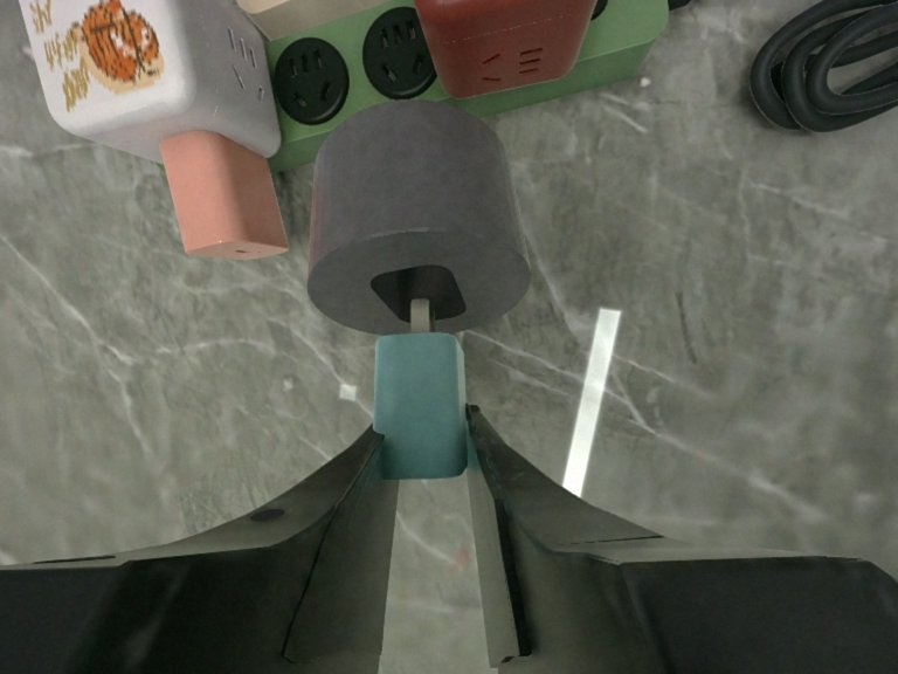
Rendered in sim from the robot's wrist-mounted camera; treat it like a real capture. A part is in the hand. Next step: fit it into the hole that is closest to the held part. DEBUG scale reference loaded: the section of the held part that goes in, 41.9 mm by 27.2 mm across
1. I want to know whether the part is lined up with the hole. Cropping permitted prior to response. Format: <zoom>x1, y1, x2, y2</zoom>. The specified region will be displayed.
<zoom>220, 190, 540, 510</zoom>
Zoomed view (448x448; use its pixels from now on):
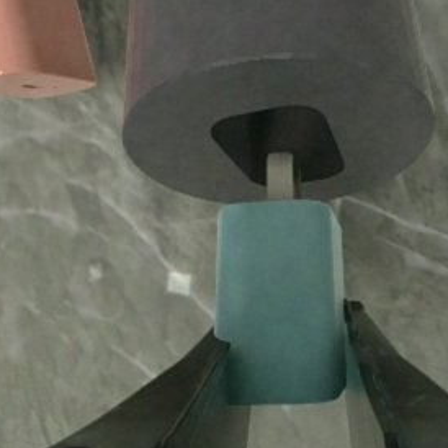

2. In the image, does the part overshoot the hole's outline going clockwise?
Yes.

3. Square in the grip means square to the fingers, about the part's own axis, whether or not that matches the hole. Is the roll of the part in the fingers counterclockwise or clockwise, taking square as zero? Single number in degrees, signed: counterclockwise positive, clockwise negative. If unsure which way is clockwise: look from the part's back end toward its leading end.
9

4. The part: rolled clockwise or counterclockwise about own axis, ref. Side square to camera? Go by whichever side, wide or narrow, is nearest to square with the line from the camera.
counterclockwise

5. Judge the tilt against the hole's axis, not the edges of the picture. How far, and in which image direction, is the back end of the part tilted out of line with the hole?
3° to the left

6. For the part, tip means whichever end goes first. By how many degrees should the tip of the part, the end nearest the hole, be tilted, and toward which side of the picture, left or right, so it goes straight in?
3° to the left

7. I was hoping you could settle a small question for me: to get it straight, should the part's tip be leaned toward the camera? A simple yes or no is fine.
No

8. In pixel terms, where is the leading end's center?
(284, 160)

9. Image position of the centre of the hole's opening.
(283, 152)

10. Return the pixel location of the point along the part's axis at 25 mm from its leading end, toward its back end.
(285, 253)

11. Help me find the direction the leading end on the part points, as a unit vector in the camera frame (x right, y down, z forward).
[-0.02, -0.97, 0.23]

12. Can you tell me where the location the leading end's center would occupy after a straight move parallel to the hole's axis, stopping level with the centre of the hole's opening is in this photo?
(284, 151)
